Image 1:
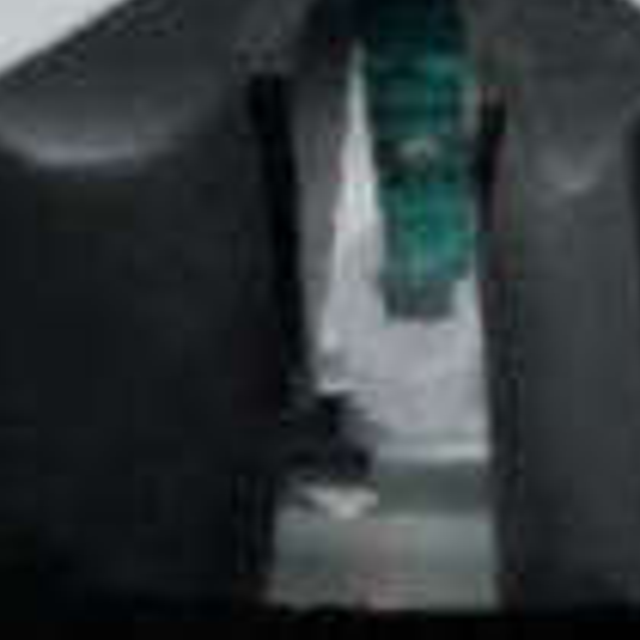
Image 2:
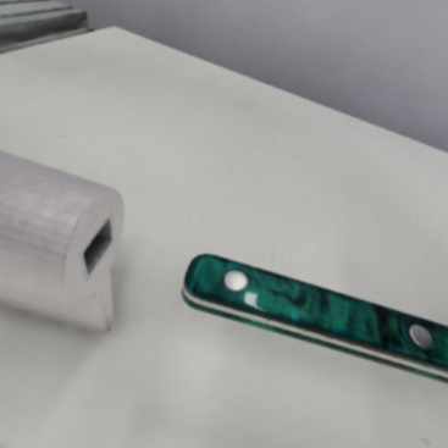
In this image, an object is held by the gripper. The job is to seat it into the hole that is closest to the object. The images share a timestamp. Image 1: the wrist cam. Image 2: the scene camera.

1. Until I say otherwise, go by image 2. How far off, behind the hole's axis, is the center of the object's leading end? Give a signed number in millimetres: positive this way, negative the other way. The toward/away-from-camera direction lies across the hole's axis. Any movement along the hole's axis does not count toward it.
-5.0
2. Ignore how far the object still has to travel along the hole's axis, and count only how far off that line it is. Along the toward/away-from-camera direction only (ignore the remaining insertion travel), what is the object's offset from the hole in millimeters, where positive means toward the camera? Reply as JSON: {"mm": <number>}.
{"mm": 5.0}
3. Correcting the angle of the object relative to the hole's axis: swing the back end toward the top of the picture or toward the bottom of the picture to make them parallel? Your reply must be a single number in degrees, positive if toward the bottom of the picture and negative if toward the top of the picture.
1
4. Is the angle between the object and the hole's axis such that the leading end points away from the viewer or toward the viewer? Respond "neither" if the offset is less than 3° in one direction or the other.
neither
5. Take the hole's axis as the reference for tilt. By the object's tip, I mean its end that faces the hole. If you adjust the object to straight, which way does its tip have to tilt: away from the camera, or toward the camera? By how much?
Toward the camera, 2 degrees
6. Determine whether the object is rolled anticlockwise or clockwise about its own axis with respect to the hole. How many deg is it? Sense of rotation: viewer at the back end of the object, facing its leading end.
anticlockwise, 1°
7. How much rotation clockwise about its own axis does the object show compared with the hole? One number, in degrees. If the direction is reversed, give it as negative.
-1
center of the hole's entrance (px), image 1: x=413, y=292
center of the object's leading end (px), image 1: x=428, y=264
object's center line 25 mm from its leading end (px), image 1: x=423, y=209
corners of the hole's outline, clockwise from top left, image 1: x=374, y=269, x=449, y=264, x=452, y=316, x=376, y=320
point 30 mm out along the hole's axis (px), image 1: x=404, y=228
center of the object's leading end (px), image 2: x=185, y=276
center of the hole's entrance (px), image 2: x=99, y=246
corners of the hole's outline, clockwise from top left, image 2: x=109, y=216, x=112, y=241, x=88, y=276, x=83, y=252
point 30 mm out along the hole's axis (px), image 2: x=211, y=282
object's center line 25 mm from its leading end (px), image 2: x=282, y=305
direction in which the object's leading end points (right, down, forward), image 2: [-0.95, -0.29, -0.04]
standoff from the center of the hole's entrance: 23.4 mm
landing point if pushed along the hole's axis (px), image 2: x=90, y=245
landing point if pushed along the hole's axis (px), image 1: x=433, y=311
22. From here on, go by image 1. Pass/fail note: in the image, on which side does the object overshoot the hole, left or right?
Right
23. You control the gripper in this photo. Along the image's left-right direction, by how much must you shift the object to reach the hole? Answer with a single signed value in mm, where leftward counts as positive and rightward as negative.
+3.0 mm
